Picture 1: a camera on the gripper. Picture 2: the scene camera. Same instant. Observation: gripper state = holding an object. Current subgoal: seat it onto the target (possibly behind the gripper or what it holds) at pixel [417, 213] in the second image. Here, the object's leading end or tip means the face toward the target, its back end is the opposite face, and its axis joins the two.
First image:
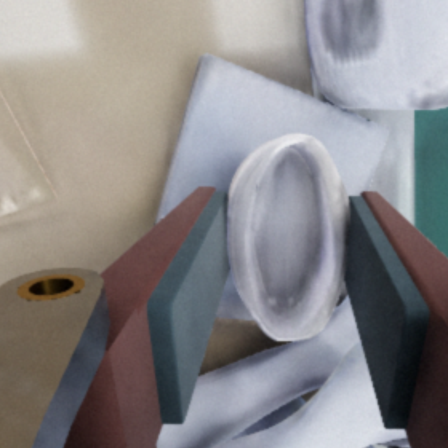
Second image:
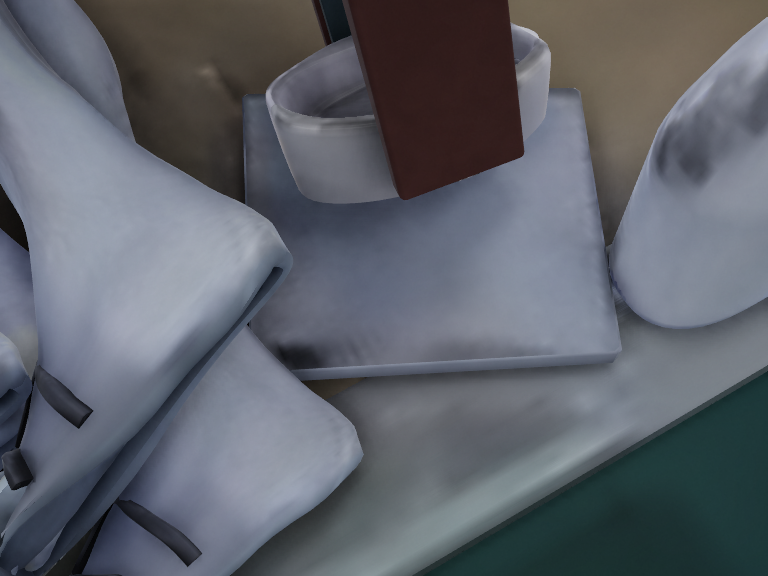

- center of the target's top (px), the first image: (267, 217)
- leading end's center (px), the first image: (280, 229)
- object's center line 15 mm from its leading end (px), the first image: (290, 247)
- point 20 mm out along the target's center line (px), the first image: (292, 233)
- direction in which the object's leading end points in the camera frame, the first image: [-0.18, -0.43, 0.88]
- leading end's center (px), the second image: (416, 134)
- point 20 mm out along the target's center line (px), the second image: (416, 157)
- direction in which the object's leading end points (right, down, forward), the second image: [0.13, 0.58, 0.80]
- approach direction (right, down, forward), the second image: [0.04, 0.42, 0.90]
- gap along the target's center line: 20.9 mm
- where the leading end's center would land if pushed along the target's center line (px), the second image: (417, 195)
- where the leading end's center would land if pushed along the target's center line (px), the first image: (254, 213)
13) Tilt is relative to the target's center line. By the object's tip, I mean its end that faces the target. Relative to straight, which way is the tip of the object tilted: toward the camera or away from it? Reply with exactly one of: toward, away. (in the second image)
toward
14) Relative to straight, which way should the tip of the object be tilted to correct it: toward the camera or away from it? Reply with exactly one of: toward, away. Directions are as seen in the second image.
away
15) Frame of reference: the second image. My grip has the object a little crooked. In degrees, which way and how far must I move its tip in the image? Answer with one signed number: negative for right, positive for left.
5°
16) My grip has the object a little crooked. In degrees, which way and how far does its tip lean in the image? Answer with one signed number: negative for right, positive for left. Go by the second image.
-5°
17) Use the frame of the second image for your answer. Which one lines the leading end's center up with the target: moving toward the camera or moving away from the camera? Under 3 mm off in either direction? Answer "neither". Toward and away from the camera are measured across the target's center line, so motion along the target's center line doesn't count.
toward
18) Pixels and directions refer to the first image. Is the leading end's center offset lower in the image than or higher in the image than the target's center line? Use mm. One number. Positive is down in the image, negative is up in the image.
-1.6
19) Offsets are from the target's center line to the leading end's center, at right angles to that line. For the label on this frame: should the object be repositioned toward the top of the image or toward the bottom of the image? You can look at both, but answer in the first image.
Bottom
